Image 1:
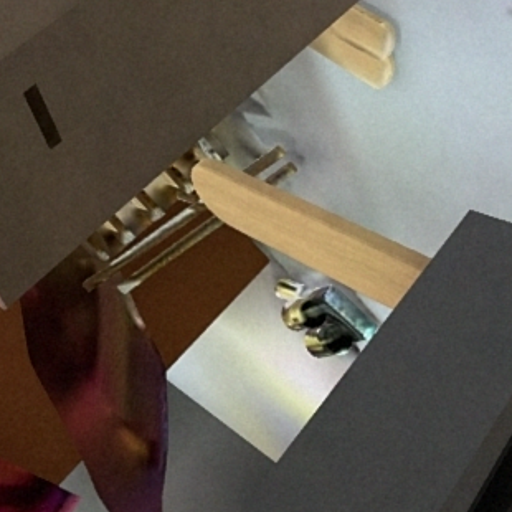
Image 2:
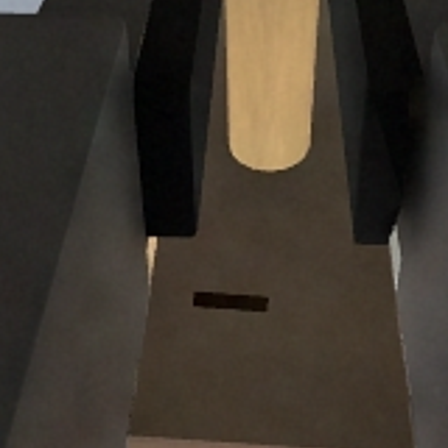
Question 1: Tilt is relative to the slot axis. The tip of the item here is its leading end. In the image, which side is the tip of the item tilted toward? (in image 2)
Right
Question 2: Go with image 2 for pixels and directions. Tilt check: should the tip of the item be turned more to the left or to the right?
left
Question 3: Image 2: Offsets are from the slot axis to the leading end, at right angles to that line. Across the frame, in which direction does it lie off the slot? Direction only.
right
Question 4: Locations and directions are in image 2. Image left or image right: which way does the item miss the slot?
Image right
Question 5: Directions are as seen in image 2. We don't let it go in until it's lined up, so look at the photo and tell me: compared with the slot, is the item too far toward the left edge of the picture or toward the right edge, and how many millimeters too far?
Toward the right edge, 2.5 mm
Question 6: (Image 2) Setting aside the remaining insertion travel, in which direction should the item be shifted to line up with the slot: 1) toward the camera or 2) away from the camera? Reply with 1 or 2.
1
